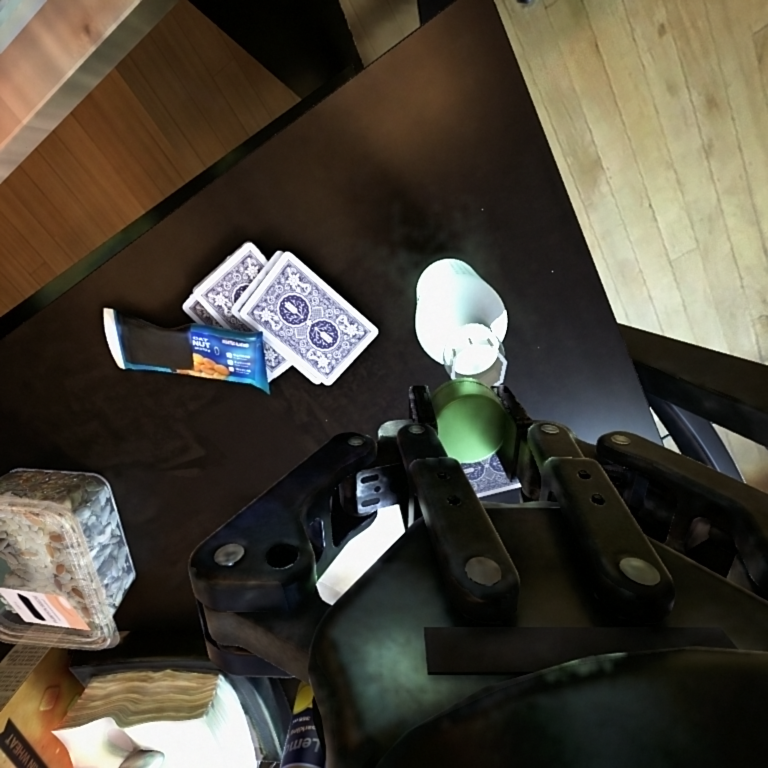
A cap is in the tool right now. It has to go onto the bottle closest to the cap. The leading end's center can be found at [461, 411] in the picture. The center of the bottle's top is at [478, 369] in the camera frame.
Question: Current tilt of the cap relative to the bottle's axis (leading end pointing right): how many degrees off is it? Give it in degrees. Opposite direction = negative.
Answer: -4
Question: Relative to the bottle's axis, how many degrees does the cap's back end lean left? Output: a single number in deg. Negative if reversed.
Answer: -4
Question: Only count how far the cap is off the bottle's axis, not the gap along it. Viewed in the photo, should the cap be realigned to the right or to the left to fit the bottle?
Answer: Right
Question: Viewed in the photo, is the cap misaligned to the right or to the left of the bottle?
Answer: Left
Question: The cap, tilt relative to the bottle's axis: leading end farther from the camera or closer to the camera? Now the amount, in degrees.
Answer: Farther, 1°
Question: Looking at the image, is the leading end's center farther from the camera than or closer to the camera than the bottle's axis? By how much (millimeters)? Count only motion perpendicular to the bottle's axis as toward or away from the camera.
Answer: Farther, 9.5 mm
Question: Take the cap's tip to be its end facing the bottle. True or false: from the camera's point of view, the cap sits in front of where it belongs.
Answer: False
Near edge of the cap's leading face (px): [451, 379]
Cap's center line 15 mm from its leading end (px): [469, 429]
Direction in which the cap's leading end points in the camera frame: [0.00, -0.37, 0.93]
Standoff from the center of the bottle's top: 11.7 mm
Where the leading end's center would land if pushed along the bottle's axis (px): [458, 397]
